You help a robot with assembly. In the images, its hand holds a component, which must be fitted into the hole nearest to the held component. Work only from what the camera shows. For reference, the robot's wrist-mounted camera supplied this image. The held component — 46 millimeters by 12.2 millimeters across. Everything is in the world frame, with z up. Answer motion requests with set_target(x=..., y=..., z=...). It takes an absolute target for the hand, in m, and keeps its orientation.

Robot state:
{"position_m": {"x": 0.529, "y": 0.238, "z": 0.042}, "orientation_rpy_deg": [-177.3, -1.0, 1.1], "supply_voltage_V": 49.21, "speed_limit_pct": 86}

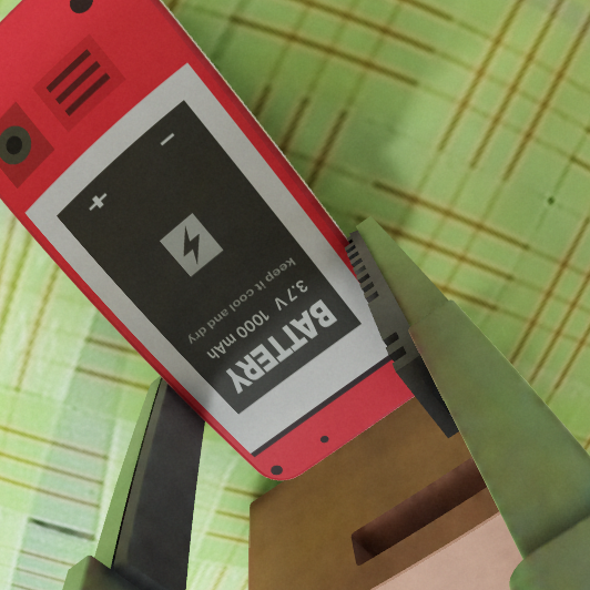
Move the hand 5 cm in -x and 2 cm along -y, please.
set_target(x=0.479, y=0.218, z=0.042)
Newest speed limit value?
86%
